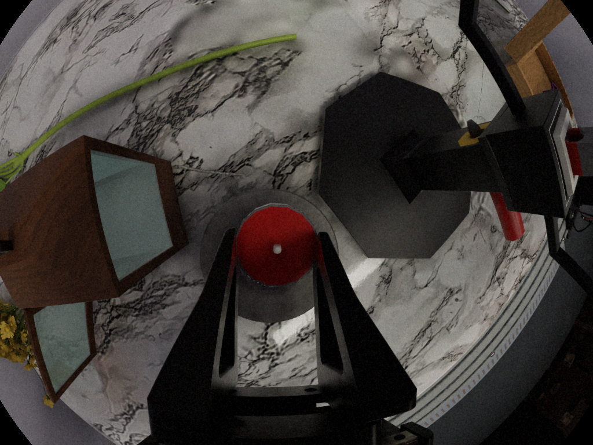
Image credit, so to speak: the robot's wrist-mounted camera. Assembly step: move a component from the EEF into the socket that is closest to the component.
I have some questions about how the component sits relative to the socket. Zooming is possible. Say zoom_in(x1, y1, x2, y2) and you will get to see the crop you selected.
zoom_in(140, 100, 340, 300)
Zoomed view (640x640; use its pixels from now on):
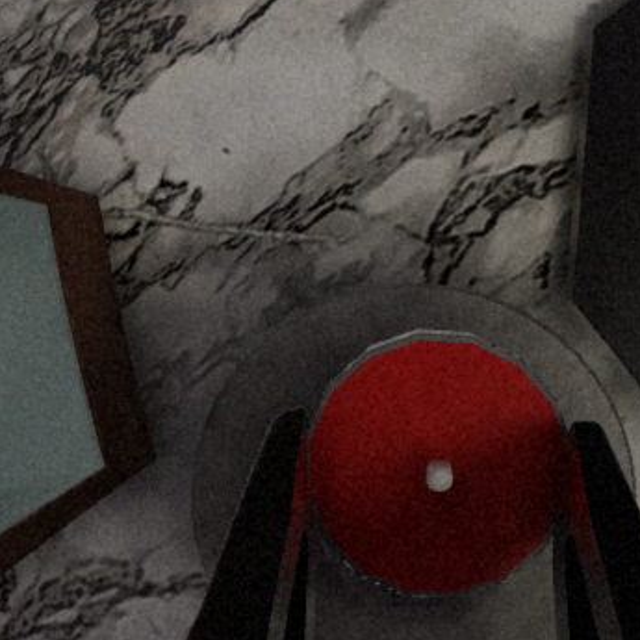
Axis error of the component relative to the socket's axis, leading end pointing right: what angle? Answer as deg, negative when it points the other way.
1
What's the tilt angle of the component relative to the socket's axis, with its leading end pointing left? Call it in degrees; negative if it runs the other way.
-1
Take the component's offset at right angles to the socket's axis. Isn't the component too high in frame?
Yes
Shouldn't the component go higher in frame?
No
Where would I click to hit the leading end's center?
(435, 451)
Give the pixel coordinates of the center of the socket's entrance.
(415, 515)
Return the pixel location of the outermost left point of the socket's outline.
(313, 517)
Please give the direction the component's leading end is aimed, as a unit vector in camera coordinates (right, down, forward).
[-0.12, -0.12, 0.99]
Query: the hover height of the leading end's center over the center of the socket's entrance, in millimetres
26 mm
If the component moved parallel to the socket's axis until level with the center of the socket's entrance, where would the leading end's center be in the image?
(428, 423)
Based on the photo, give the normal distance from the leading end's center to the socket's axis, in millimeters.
18 mm
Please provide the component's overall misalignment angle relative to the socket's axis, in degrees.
1 degree
